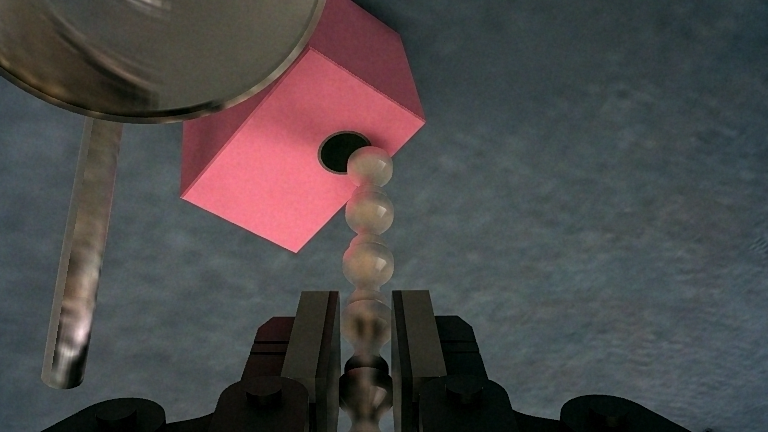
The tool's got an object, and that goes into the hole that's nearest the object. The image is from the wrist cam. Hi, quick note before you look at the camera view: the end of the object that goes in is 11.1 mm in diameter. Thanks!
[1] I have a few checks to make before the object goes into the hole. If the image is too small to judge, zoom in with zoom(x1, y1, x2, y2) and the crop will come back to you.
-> zoom(290, 80, 490, 280)
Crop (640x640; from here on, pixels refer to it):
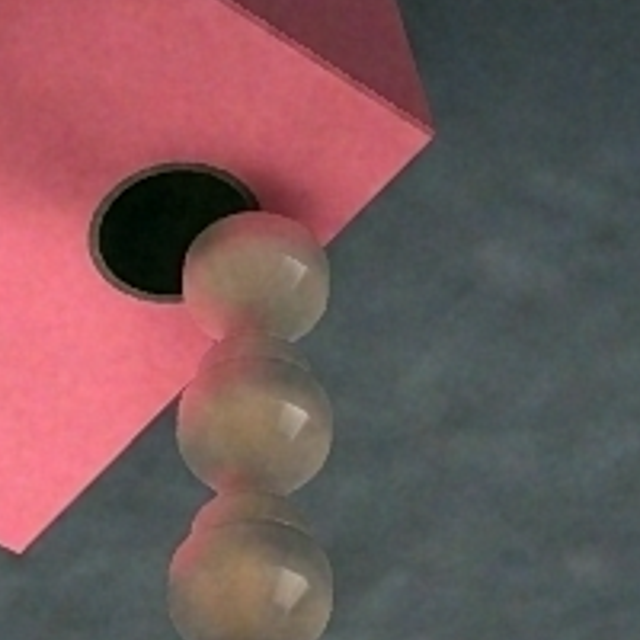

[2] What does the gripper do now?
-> Tilt the object's rear end 8 degrees to the right, pivoting on its leading end. Move the object 5.6 mm to the left and 1.2 mm nearer to the camera. Then slide it straight in.

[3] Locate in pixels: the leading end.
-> (256, 262)

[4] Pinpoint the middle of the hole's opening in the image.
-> (176, 234)

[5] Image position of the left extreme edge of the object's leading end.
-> (185, 269)

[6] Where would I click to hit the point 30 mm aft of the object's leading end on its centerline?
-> (250, 547)

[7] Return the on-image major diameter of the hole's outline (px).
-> 156 px

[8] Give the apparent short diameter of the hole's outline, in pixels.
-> 123 px

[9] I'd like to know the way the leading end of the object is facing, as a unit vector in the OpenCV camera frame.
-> [0.00, -0.69, 0.72]

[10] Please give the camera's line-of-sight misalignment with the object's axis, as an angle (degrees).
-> 40 degrees

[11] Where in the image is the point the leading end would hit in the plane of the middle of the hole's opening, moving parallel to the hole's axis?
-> (250, 232)

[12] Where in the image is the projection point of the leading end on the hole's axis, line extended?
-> (181, 263)
